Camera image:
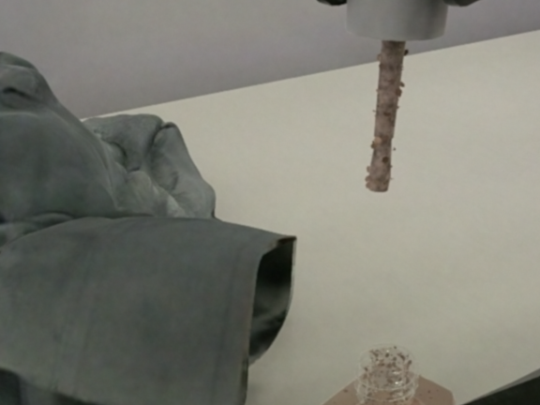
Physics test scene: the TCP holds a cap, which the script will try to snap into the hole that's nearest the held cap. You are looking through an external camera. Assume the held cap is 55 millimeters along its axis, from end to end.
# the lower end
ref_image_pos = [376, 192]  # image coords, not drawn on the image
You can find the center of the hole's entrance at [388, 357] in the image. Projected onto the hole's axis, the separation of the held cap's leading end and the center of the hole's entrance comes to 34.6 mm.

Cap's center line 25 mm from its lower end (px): [392, 31]
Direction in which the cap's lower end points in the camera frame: [-0.02, 0.86, 0.51]
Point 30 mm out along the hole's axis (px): [398, 209]
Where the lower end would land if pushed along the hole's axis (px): [366, 367]
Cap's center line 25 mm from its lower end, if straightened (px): [384, 33]

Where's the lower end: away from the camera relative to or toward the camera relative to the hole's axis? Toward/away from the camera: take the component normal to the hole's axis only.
Toward

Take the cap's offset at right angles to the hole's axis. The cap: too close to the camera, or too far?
Too close

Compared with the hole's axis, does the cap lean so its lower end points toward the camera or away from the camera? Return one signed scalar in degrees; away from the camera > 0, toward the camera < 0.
-2.8

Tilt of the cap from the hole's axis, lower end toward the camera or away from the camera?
Toward

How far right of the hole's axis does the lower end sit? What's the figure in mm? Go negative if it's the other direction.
-3.7

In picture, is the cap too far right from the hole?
No

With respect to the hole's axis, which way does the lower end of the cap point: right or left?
Left
